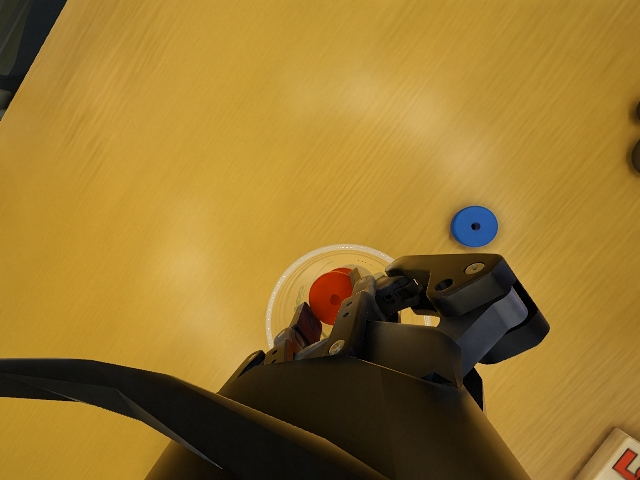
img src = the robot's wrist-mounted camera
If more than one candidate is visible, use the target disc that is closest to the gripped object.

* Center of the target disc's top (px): x=342, y=290
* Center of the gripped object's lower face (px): x=335, y=296
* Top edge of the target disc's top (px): x=342, y=268
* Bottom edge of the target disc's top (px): x=342, y=312
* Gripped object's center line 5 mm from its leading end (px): x=335, y=298
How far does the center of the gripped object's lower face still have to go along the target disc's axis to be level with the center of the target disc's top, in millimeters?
Unclear from nearly end-on: roughly 16 to 39 mm. A look from the side would help.
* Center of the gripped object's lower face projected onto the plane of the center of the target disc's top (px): x=338, y=289
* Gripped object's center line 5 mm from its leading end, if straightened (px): x=335, y=298
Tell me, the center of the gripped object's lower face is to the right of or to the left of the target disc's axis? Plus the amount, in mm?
3 mm left
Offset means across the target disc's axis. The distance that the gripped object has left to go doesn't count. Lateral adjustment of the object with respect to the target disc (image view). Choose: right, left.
Right
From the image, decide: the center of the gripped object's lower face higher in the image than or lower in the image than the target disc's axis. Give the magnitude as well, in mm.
1 mm higher
